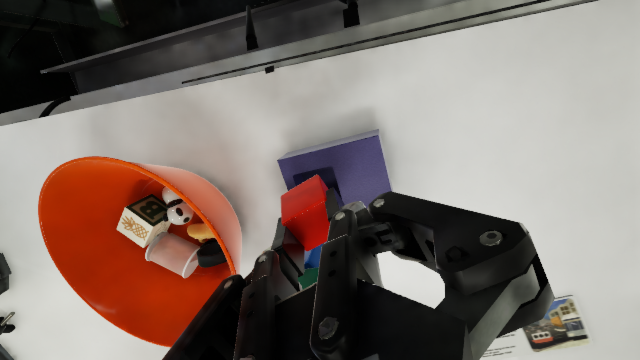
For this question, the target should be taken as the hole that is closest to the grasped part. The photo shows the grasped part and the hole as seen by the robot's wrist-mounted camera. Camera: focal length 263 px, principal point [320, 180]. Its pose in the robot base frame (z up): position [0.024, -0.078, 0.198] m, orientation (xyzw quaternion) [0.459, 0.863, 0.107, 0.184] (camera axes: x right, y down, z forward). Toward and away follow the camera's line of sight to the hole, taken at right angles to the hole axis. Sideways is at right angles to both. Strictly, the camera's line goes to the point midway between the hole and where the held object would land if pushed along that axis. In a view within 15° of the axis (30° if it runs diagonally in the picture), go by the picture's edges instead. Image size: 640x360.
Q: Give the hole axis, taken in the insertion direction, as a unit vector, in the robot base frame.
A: [0.00, 0.00, -1.00]

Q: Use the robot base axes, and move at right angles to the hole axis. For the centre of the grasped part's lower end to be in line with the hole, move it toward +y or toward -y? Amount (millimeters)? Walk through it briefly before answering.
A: Move to the right ≈ 1.4 mm, along [-0.06, 1.00, 0.00]
Move further from the camera ≈ -1.1 mm, along [1.00, 0.06, 0.00]
y: 1.4 × 1.0 + -1.1 × 0.06 = 1.3 mm
=> +y, 1.3 mm

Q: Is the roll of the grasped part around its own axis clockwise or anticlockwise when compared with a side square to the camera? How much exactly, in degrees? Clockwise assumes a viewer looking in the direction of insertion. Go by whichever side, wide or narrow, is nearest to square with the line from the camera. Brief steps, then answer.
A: Across its leading end, its midline runs from [291, 210] to [328, 188]
Square to the camera, that would run from [288, 203] to [331, 195]
So it's rolled about 22° anticlockwise
=> anticlockwise, 22°

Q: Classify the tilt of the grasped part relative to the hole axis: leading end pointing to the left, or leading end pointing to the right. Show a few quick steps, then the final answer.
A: Leading end at [309, 199]
30 mm back along its center line: [315, 227]
If it were straight, that would be at [296, 221]
The difference has a component of 19.5 px to the right
At about 1.71 px/mm, that's 19.5 / 1.71 = 11.4 mm
Its tail end leans asin(11.4 / 30) = 22° that way, so its leading end points to the left
=> left

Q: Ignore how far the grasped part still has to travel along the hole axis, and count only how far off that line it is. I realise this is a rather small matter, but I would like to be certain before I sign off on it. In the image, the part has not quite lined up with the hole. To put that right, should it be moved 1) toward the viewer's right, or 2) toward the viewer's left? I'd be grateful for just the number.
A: 1

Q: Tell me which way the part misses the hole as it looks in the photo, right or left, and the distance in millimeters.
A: Left, 1.4 millimeters

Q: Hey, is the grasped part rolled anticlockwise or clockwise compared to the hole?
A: anticlockwise
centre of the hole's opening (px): [317, 189]
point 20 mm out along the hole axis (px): [311, 201]
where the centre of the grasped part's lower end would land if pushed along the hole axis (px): [315, 190]
